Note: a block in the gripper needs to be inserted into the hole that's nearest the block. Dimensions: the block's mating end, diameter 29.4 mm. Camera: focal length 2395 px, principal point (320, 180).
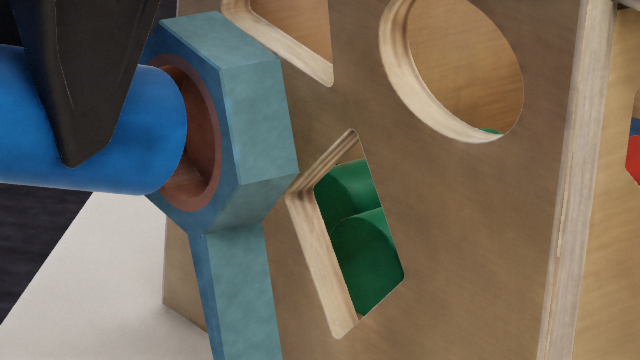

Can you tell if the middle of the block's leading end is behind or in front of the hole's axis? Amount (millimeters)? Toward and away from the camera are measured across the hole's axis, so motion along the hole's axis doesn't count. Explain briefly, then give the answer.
Leading end at (143, 130), hole at (177, 132)
Gap along the axis ≈ 8.7 mm
Pushed straight in, it lands at (176, 124)
Its miss has a component of 0.5 px toward the viewer
Scale that way ≈ 2.26 px/mm
Offset = 0.5 / 2.26 = 0.2 mm
=> in front, 0.2 mm

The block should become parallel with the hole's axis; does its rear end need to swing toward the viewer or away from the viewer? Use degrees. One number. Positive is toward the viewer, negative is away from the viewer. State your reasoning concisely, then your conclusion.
If it were straight, the block would be seen about 60° from end-on
It's seen about 48° from end-on
Its rear end leans 60 - 48 = 12° toward the viewer, so its leading end points away from the viewer
=> -12

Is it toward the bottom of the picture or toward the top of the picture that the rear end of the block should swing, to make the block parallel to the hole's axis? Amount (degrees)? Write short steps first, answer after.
Leading end at (143, 130)
30 mm back along its center line: (40, 118)
If it were straight, that would be at (27, 154)
The difference has a component of 32.2 px toward the top of the picture
At about 4.59 px/mm, that's 32.2 / 4.59 = 7.0 mm
Its rear end leans asin(7.0 / 30) = 13° that way, so its leading end points toward the bottom of the picture
=> down, 13 degrees

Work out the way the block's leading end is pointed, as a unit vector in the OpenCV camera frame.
[0.69, 0.08, 0.72]

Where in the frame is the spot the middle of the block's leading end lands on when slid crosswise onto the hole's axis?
(144, 139)
